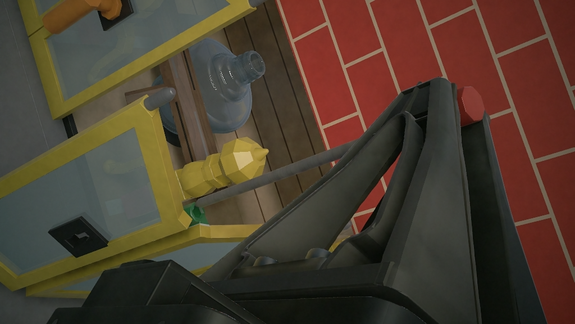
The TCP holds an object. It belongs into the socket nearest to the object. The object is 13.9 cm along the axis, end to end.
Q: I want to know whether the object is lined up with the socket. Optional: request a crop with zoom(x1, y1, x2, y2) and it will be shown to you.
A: zoom(160, 150, 260, 250)
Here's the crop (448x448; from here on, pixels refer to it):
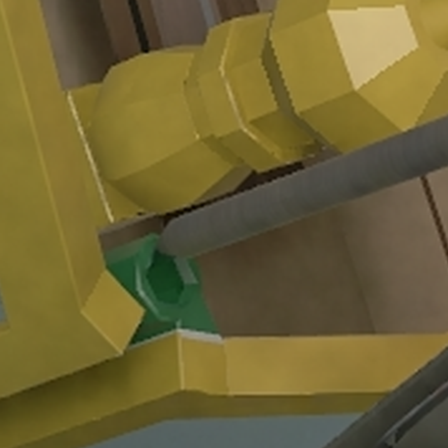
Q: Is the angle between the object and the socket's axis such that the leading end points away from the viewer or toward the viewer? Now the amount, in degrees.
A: Away, 16 degrees
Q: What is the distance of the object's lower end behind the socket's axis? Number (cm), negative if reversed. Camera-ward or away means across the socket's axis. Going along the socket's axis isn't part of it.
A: -0.2
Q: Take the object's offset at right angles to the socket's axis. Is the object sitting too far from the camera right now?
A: No
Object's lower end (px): (162, 245)
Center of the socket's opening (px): (170, 278)
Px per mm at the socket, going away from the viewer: 7.1
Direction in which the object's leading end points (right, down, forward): [-0.62, 0.24, 0.75]
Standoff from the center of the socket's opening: 0.2 cm
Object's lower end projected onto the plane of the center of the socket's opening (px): (148, 250)
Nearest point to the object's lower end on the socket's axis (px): (184, 273)
